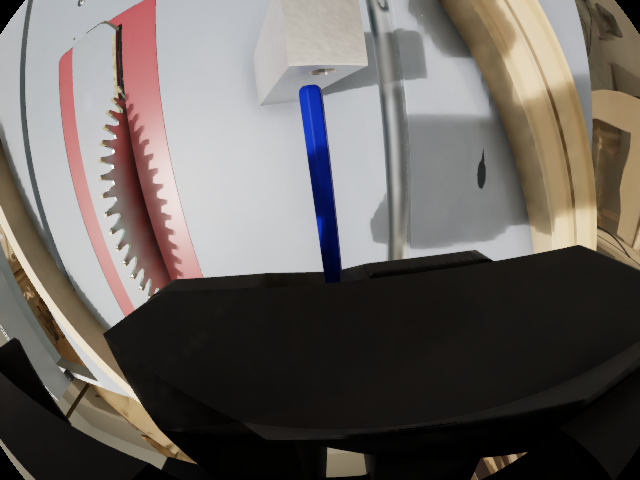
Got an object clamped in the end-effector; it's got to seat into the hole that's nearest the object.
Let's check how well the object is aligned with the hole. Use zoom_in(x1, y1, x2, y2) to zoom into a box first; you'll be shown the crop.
zoom_in(230, 40, 370, 180)
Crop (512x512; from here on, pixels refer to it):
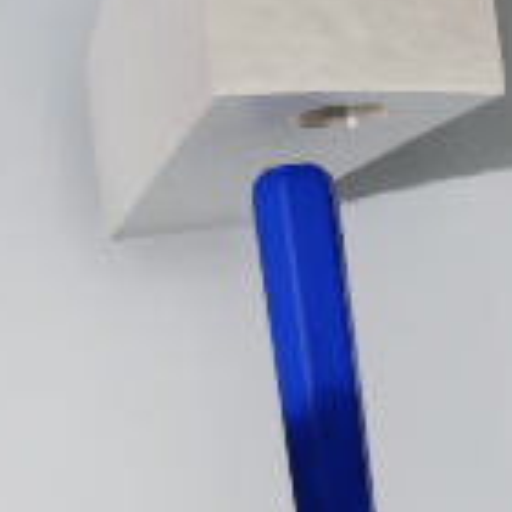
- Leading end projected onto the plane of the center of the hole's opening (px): (285,122)
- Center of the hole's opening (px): (341,116)

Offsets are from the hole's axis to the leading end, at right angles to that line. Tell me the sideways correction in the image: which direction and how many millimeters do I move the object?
Right, 4.2 mm

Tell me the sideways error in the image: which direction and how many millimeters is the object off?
Left, 4.2 mm
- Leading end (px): (290,165)
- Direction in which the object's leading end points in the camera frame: [-0.12, -0.87, -0.48]
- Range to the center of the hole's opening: 7.6 cm
